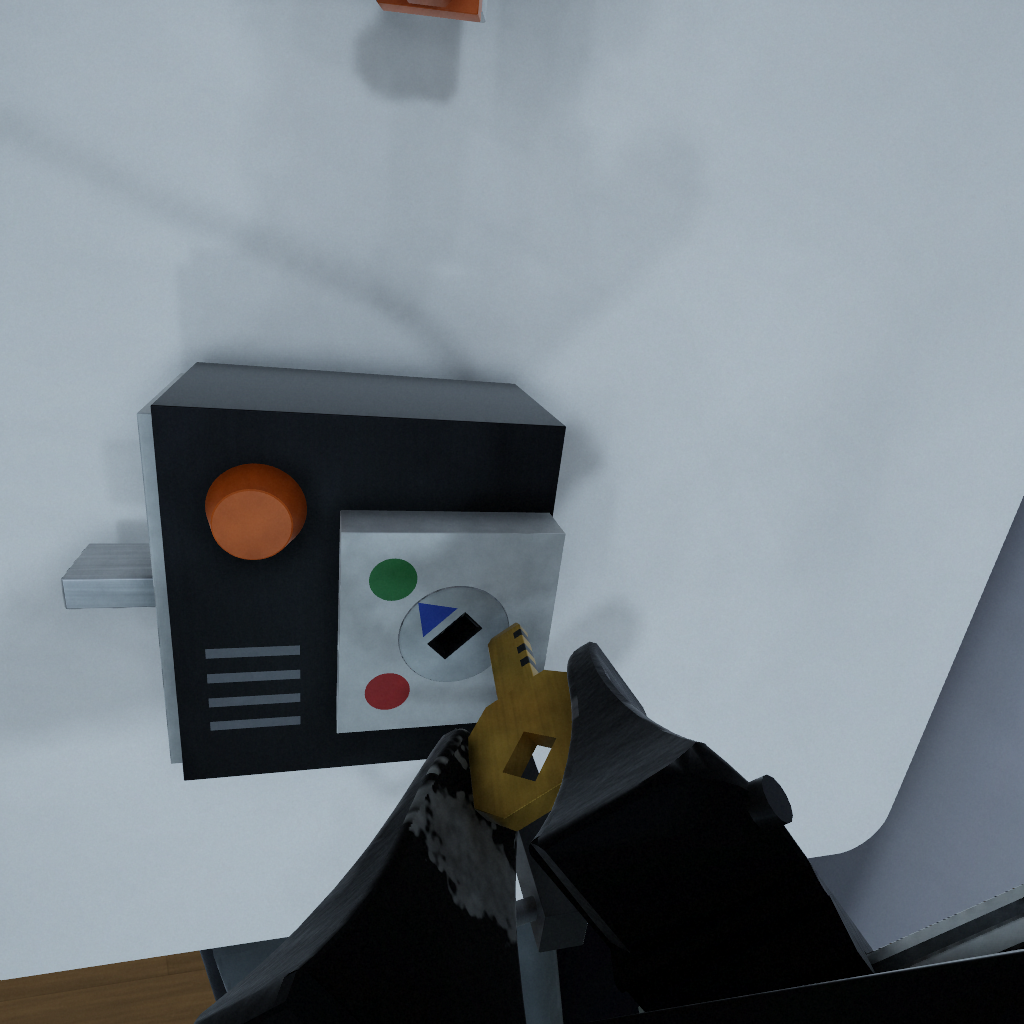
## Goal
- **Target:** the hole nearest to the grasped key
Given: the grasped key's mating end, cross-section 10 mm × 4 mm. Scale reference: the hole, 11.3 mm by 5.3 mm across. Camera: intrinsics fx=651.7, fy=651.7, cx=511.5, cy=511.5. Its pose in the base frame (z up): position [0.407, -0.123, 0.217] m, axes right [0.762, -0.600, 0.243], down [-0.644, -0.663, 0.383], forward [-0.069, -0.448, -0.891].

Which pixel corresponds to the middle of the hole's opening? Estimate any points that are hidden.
(455, 636)

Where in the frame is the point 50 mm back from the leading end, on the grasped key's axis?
(541, 786)

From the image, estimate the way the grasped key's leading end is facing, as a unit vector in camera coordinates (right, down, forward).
[-0.15, -0.42, 0.90]

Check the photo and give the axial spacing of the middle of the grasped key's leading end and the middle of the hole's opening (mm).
7.5 mm

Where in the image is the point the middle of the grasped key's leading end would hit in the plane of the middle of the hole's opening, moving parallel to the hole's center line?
(499, 617)

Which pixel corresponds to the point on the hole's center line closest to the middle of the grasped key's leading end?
(459, 652)

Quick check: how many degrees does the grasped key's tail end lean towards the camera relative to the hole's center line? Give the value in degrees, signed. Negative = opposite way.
0

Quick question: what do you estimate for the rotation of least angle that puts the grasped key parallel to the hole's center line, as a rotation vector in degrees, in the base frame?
[2, 5, 0]

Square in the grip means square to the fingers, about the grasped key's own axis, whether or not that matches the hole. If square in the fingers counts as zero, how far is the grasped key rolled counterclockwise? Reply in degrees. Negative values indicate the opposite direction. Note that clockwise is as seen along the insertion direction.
-1

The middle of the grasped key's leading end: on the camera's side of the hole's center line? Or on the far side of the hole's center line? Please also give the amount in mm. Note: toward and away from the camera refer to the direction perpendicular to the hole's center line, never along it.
Camera's side, 0.6 mm

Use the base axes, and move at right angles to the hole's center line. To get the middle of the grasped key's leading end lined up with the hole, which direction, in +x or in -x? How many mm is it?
-x, 12.0 mm

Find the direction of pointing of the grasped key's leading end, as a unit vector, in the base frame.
[0.10, -0.04, -0.99]

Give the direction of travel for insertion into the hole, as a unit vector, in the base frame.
[0.00, 0.00, -1.00]

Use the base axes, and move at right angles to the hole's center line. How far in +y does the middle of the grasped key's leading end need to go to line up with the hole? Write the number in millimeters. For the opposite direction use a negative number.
4.4

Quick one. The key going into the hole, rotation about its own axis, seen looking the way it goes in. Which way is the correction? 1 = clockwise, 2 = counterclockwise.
2

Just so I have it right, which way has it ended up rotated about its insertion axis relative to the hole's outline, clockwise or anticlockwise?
Clockwise

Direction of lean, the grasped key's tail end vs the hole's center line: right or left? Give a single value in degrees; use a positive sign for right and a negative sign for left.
-6

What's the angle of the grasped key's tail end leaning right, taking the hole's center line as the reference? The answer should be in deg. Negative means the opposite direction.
-6
